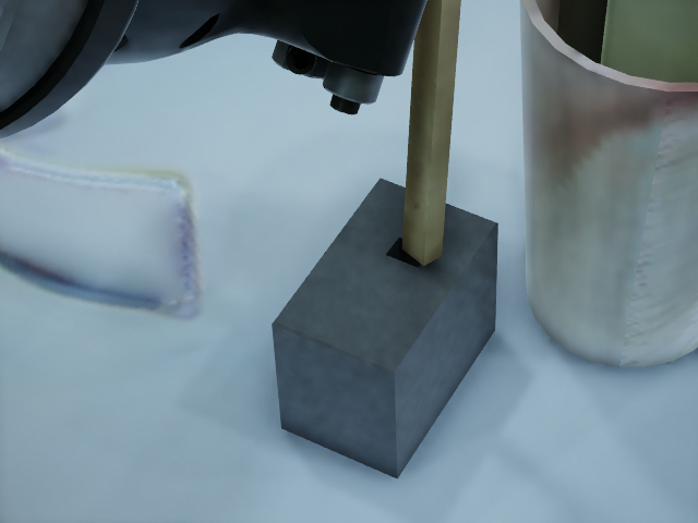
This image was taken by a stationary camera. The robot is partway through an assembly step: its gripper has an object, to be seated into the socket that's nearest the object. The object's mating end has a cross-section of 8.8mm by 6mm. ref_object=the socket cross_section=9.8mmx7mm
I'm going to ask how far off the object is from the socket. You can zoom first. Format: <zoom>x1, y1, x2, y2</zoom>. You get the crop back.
<zoom>340, 140, 490, 290</zoom>
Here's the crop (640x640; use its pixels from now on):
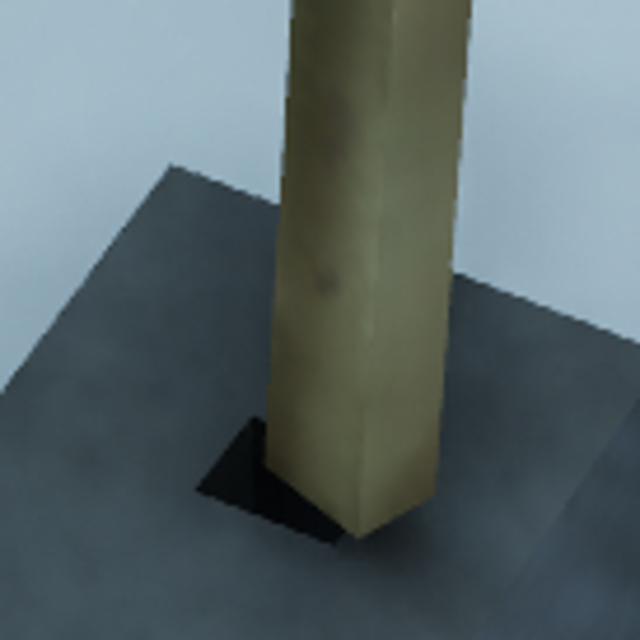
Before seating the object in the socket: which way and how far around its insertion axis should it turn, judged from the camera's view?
counterclockwise 20.2°
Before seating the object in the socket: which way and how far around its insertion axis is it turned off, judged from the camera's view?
clockwise 20.2°
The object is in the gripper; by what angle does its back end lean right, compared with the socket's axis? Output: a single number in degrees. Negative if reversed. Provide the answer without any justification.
+3.1
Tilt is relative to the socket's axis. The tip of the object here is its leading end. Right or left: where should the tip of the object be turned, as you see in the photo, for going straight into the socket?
right
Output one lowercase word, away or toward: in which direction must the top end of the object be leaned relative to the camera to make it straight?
toward
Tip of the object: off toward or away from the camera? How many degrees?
Toward, 3.9°
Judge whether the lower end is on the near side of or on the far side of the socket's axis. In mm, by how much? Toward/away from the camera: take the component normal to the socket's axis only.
near side, 2.0 mm
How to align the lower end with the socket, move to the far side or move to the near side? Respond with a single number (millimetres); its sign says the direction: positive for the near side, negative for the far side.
-2.0
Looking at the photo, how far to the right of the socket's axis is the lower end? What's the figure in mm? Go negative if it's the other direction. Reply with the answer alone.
+3.4
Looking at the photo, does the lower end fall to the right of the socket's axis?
yes
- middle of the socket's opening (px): (292, 480)
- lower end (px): (349, 482)
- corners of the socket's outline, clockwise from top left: (249, 414), (391, 470), (337, 547), (193, 491)
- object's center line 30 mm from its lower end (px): (372, 119)
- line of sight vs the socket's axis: 41.1 degrees
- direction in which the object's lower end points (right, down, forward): [-0.02, 0.70, 0.71]
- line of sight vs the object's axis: 45.0 degrees
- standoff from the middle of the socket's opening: 2.1 mm
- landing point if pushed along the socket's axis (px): (349, 504)
